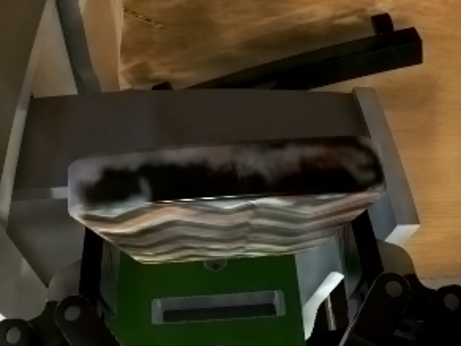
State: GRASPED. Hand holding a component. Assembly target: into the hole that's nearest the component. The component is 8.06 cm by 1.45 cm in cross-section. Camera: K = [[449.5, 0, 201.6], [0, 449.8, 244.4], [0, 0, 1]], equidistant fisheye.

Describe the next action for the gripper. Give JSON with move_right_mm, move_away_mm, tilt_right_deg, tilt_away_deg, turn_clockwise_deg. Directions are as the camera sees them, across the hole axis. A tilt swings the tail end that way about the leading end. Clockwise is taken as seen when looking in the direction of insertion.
{"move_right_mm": -8.3, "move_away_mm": 1.0, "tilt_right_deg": 0, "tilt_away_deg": 16, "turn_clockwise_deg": 0}
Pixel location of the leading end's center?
[226, 243]
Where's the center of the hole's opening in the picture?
[217, 307]
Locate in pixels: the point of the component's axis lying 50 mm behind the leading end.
[226, 219]
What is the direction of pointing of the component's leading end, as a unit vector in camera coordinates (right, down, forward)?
[0.05, 0.16, 0.99]
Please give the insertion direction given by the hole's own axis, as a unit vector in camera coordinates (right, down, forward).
[0.08, 0.42, 0.90]
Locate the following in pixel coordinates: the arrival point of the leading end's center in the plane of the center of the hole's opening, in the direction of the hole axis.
[230, 307]
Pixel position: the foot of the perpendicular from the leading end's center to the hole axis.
[208, 243]
